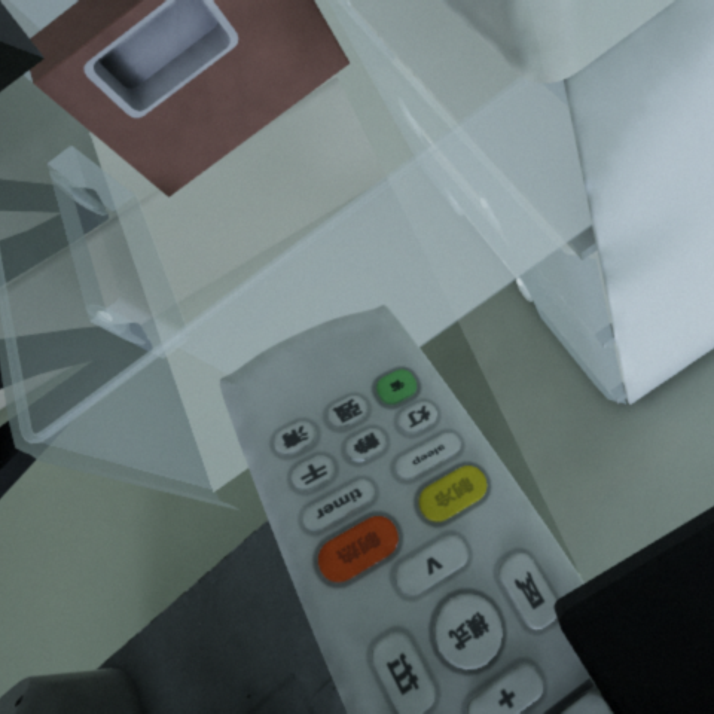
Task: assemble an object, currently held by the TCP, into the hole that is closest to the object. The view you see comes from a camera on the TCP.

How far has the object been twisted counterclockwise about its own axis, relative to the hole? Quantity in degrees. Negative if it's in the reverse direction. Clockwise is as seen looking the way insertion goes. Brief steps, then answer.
Across its leading end, its midline runs from [243, 373] to [359, 321]
Matched to the hole, that would run from [252, 380] to [355, 311]
So it's rolled about 24° clockwise
Answer: -24
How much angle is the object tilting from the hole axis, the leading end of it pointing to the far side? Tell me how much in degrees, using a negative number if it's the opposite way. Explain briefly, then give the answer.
If it were straight, the object would be seen about 54° from end-on
It's seen about 67° from end-on
Its tail end leans 67 - 54 = 13° to the far side, so its leading end points to the near side
Answer: -13
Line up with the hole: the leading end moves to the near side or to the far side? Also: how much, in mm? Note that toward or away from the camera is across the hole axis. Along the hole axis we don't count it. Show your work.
Leading end at [303, 346], hole at [164, 54]
Gap along the axis ≈ 133.7 mm
Pushed straight in, it lands at [160, 49]
Its miss has a component of 6.1 px to the near side
Scale that way ≈ 3.2 px/mm
Offset = 6.1 / 3.2 = 1.9 mm
Answer: 1.9 mm to the far side
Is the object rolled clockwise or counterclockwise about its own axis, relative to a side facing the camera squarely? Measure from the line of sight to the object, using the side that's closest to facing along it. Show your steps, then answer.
Across its leading end, its midline runs from [243, 373] to [359, 321]
Square to the camera, that would run from [245, 376] to [359, 317]
So it's rolled about 8° clockwise
Answer: Clockwise
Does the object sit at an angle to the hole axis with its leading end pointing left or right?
Left
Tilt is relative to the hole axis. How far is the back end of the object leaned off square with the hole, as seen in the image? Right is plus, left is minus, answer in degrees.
3°
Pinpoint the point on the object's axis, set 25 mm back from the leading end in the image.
[357, 444]
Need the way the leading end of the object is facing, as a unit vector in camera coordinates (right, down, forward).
[-0.50, -0.82, 0.27]
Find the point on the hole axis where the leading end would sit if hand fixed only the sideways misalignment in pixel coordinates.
[306, 350]
